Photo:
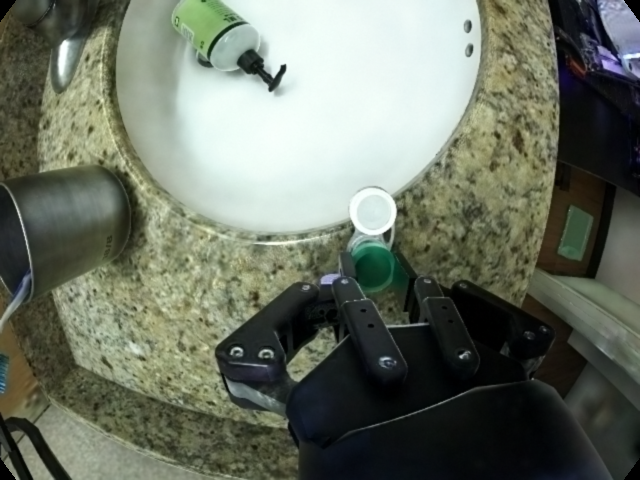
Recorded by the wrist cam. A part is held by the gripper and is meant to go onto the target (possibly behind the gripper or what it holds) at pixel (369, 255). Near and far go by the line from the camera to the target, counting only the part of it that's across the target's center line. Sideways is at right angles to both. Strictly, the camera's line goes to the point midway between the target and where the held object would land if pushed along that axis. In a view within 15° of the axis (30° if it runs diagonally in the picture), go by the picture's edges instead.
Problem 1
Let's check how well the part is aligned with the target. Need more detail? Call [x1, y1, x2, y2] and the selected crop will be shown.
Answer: [320, 210, 420, 310]
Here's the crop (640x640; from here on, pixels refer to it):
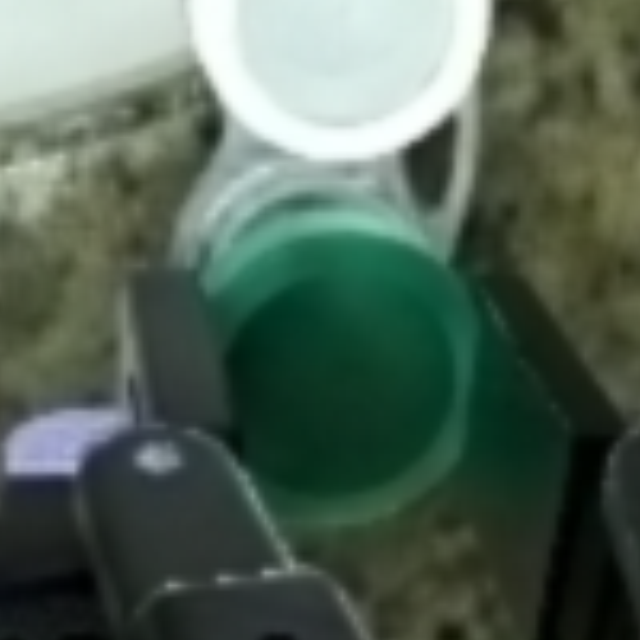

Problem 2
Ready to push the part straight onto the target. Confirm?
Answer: Not yet. Shift the part 2.2 mm right and 1.5 mm towards the camera. Then guide it straight on.

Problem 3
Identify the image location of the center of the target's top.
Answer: (314,293)

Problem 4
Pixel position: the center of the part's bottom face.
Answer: (322,354)

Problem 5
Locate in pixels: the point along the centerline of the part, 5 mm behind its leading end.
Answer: (331,372)

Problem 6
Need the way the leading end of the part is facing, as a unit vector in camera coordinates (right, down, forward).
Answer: [0.01, -0.26, 0.96]

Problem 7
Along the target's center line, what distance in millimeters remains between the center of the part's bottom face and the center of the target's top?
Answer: 12.2 mm

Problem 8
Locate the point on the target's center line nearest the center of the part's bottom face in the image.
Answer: (335,332)

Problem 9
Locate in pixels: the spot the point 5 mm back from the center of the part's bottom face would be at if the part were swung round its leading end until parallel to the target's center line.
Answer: (331,372)

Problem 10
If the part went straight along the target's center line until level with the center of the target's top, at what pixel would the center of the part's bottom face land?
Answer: (302,314)
